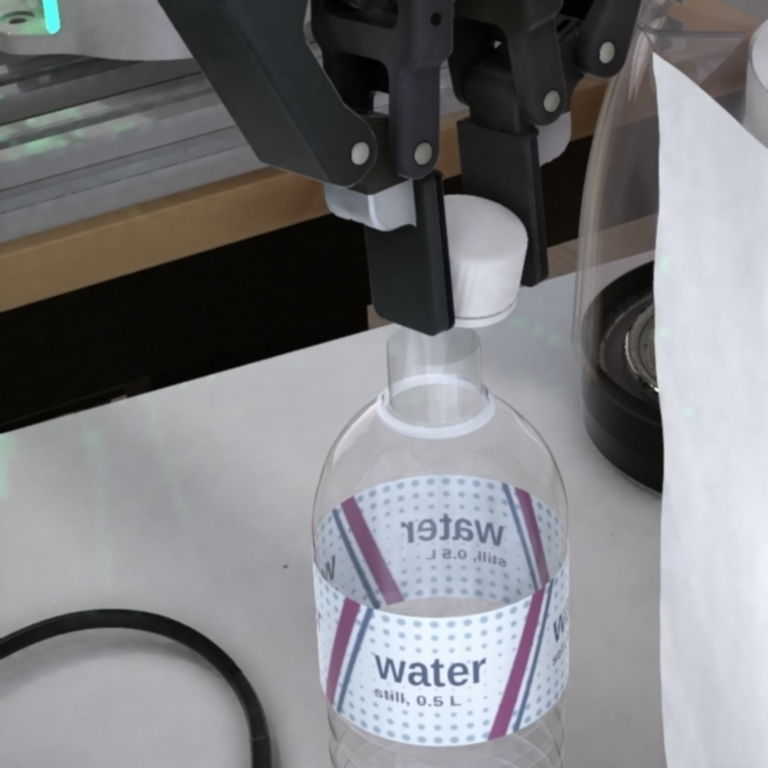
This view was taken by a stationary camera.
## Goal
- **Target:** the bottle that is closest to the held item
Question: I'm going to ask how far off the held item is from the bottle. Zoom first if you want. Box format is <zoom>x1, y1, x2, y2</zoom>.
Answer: <zoom>330, 160, 560, 390</zoom>
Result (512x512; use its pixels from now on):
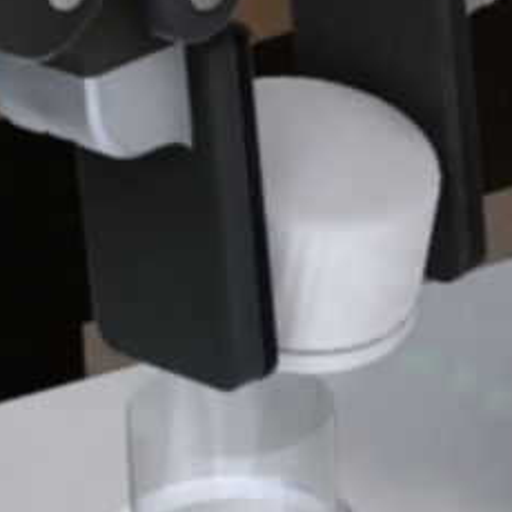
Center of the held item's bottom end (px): (284, 290)
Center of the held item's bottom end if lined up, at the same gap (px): (225, 279)
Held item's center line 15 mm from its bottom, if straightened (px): (280, 160)
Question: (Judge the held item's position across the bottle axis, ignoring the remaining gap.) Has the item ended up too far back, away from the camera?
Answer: No
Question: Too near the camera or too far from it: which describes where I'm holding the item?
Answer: Too near the camera.
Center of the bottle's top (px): (229, 405)
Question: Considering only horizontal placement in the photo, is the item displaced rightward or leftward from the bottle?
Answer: It's displaced rightward.
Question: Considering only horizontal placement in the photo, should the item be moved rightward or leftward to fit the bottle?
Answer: It should be moved leftward.
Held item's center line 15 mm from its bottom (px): (306, 174)
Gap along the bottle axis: 15.1 mm
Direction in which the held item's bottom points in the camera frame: [-0.13, 0.76, 0.63]
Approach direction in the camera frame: [0.04, 0.87, 0.50]
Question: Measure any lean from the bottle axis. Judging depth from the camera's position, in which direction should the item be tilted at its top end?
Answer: Away from the camera's position
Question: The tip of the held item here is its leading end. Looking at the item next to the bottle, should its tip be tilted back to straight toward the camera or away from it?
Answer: Its tip should be tilted back toward the camera.
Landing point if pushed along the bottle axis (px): (287, 417)
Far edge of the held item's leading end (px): (285, 212)
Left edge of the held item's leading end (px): (153, 276)
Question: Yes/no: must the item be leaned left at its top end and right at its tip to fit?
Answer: yes
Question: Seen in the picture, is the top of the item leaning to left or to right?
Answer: right
